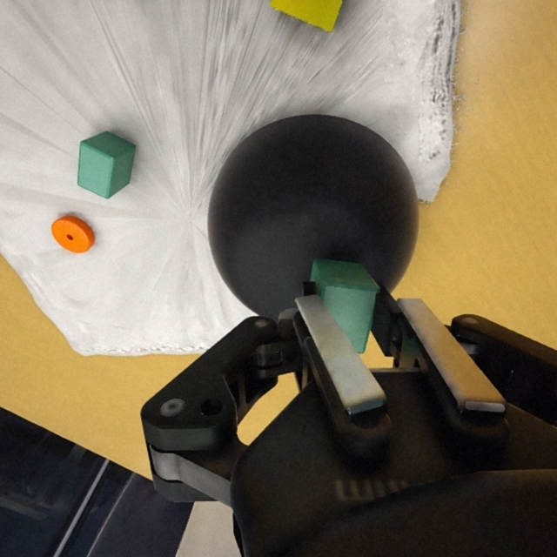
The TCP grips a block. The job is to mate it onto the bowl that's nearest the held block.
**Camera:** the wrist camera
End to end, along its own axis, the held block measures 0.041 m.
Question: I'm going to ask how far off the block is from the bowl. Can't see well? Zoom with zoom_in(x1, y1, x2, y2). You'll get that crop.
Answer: zoom_in(170, 80, 510, 420)
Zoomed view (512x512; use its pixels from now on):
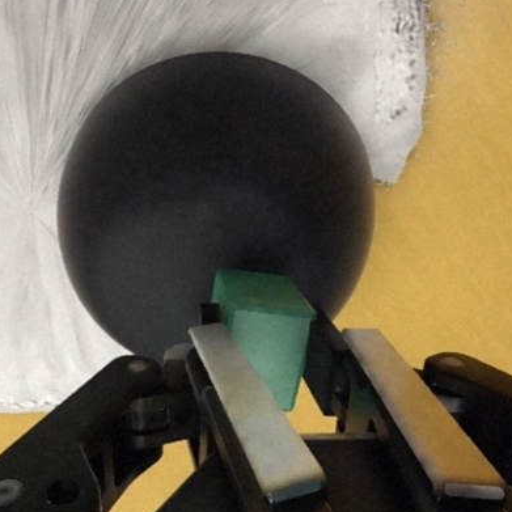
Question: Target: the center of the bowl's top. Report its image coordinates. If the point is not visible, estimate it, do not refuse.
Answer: (201, 296)
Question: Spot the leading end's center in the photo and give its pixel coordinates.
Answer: (244, 314)
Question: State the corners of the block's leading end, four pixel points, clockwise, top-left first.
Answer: (217, 266), (288, 275), (269, 359), (202, 351)
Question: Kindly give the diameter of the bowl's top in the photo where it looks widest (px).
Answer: 213 px
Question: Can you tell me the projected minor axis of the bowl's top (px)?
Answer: 171 px
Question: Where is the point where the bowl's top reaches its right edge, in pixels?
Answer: (309, 303)
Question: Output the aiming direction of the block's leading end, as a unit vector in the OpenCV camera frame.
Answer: [0.01, -0.34, 0.94]
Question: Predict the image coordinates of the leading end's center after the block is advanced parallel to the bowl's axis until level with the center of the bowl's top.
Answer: (244, 296)
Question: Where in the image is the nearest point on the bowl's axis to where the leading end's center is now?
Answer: (198, 314)
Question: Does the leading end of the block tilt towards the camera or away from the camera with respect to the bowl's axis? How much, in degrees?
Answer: away, 18°
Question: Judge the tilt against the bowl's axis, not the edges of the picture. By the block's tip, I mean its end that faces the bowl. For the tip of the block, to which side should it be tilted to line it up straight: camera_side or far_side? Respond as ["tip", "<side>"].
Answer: ["tip", "camera_side"]
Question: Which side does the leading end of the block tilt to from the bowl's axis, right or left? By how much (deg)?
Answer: left, 8°
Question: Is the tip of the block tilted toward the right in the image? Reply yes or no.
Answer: no
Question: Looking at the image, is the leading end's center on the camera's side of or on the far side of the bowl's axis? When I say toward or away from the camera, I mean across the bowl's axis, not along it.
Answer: camera's side
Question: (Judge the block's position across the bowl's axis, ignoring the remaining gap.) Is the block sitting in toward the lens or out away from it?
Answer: in
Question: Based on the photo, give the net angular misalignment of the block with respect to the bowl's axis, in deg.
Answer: 19°
